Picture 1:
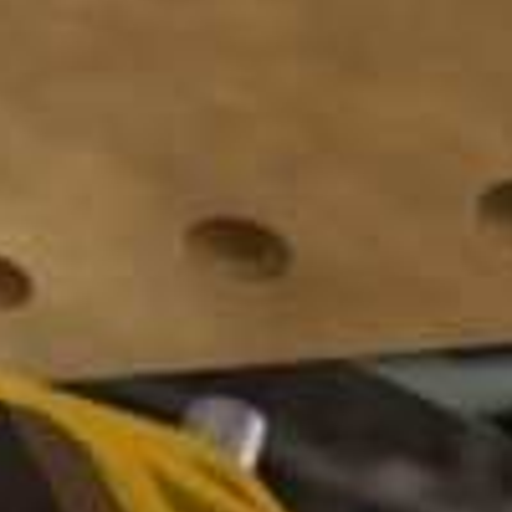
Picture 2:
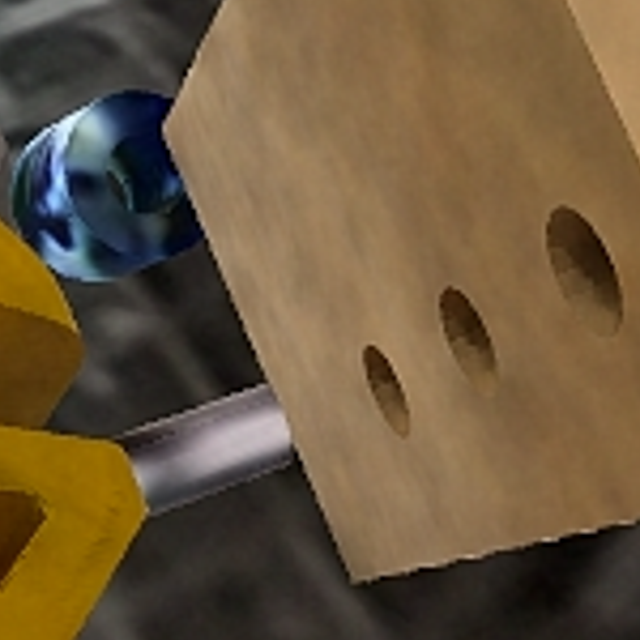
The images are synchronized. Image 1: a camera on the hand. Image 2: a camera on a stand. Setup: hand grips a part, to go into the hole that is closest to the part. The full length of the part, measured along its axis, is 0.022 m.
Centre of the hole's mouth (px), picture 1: (237, 250)
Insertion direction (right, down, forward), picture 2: [0.81, -0.31, 0.49]
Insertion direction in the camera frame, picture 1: [0.24, -0.88, 0.42]
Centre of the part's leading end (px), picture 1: (226, 419)
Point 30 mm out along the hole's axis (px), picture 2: (6, 546)
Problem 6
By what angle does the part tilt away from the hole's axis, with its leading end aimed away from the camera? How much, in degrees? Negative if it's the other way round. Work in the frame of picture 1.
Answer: 3.3
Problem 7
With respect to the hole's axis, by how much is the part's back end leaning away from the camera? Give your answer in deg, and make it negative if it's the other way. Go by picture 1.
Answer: -3.3
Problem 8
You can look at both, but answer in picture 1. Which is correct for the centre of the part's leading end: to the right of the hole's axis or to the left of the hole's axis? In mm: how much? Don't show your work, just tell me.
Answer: Right, 2 mm
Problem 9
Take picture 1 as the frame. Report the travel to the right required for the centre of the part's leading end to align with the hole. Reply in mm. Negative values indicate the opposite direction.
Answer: -2
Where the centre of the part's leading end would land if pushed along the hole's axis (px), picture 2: (479, 334)
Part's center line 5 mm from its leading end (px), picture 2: (195, 453)
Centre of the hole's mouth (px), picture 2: (468, 341)
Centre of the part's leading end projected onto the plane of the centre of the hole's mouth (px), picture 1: (269, 246)
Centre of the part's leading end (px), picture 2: (277, 423)
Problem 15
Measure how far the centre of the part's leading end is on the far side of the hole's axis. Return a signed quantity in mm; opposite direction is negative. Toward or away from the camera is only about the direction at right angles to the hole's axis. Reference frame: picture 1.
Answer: -1
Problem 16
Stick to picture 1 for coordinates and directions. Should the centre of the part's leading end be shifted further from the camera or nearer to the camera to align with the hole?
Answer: Further
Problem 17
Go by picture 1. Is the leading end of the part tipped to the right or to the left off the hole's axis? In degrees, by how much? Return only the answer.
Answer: Right, 2.7°
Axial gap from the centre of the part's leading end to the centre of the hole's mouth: 14 mm
